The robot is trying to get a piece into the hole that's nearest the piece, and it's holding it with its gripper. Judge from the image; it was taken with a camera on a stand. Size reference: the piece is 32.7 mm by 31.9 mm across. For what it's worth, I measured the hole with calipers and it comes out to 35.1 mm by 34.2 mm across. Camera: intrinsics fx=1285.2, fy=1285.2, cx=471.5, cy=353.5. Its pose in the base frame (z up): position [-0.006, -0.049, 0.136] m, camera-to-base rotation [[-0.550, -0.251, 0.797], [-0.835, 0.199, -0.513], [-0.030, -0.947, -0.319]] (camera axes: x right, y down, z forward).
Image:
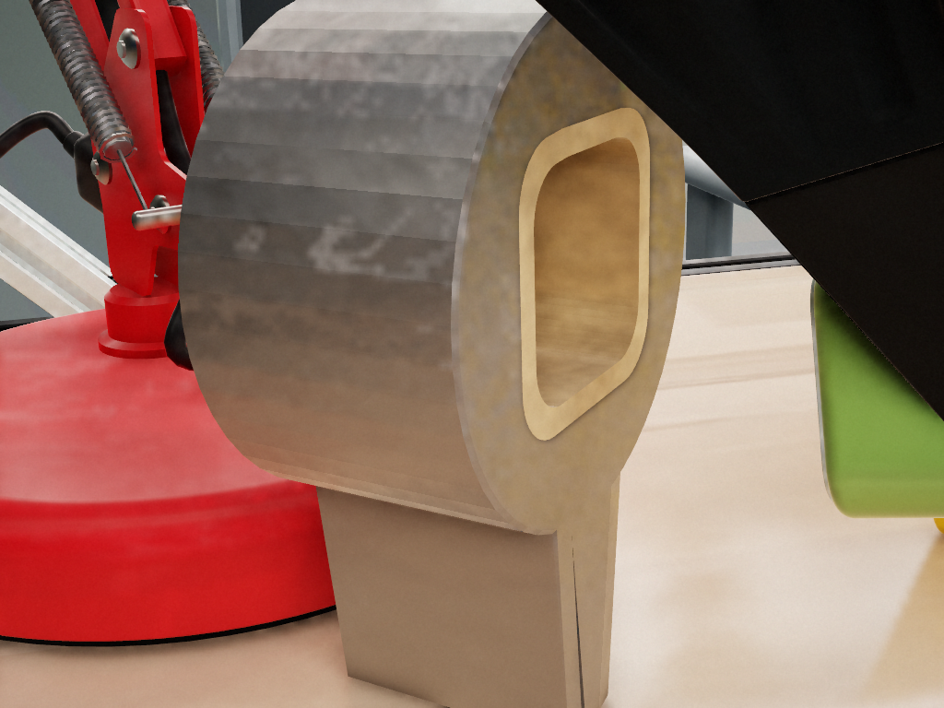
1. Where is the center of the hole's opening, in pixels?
(591, 269)
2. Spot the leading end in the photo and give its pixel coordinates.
(842, 383)
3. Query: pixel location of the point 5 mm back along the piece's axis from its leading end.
(883, 381)
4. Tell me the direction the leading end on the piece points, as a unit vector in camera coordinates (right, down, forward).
[-0.88, 0.07, 0.47]
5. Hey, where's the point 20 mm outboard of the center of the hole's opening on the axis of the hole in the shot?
(727, 284)
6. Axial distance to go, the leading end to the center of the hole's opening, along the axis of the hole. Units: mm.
37.2 mm
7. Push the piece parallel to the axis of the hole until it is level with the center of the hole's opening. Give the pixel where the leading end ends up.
(576, 346)
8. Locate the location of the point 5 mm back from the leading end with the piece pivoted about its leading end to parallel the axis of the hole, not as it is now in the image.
(882, 389)
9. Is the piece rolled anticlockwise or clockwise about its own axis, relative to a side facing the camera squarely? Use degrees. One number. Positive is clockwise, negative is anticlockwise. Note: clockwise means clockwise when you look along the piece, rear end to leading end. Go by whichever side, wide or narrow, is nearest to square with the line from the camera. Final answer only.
-2
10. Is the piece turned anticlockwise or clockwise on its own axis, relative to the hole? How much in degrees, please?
16 degrees clockwise
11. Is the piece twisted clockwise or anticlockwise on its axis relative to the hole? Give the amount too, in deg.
16 degrees clockwise
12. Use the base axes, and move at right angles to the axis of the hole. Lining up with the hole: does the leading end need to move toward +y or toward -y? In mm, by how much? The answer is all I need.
4.5 mm -y
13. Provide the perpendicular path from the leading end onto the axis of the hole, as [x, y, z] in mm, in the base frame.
[2.3, -4.5, 9.9]
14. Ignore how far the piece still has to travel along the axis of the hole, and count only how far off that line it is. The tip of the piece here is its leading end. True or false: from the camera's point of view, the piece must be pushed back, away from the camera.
True
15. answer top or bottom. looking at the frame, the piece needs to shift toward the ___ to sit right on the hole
top
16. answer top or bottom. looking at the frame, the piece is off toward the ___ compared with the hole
bottom
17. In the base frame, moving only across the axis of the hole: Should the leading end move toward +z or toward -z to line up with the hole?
+z
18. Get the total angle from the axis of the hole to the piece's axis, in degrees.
12
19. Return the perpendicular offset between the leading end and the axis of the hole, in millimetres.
11.1
